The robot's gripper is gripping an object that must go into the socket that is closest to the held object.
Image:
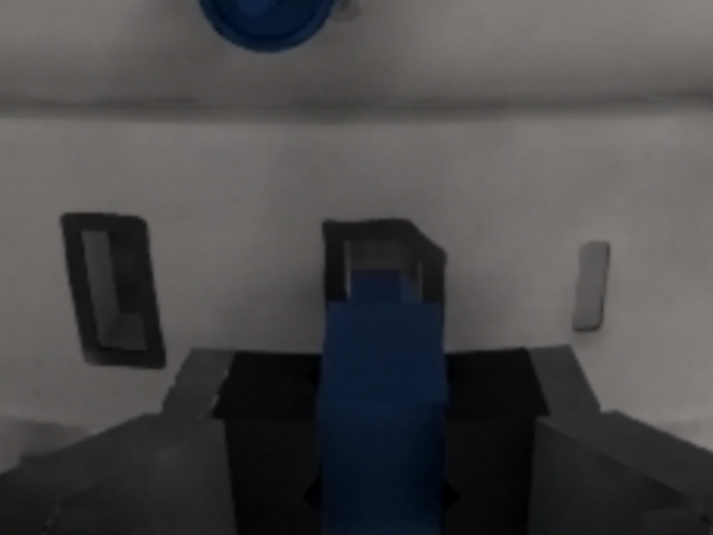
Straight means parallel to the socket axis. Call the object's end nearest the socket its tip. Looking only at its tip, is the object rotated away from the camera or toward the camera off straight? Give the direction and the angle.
Toward the camera, 4°

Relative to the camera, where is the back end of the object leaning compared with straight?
Away from the camera
